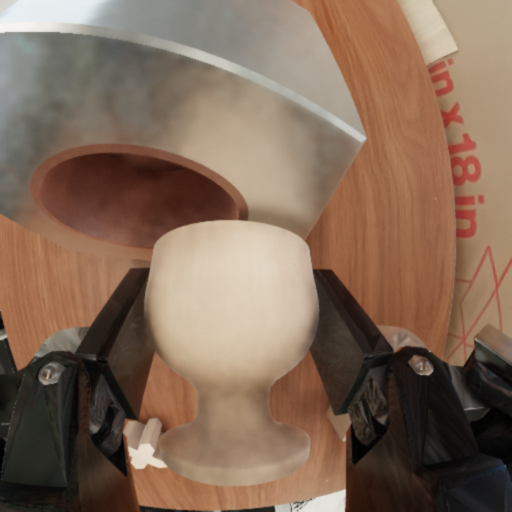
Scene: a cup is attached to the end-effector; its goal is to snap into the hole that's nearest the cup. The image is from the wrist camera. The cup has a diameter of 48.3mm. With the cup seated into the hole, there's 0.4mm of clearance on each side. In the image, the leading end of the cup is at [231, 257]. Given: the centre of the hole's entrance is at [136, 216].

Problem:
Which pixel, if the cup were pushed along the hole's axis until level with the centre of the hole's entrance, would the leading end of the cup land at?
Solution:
[231, 243]
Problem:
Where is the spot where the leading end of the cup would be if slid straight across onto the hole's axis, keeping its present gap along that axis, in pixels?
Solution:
[133, 234]
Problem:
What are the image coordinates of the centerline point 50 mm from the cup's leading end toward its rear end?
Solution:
[233, 429]
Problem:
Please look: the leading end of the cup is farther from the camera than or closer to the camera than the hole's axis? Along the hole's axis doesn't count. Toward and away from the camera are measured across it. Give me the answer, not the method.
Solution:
farther
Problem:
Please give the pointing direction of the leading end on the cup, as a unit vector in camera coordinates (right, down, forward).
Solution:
[-0.03, -0.93, 0.36]
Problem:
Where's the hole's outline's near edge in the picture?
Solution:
[113, 152]
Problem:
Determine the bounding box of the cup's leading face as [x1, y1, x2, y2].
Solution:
[153, 218, 309, 278]
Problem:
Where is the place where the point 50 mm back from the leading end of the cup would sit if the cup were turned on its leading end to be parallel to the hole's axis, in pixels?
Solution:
[233, 423]
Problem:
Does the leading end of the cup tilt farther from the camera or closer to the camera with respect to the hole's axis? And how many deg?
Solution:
farther, 6°
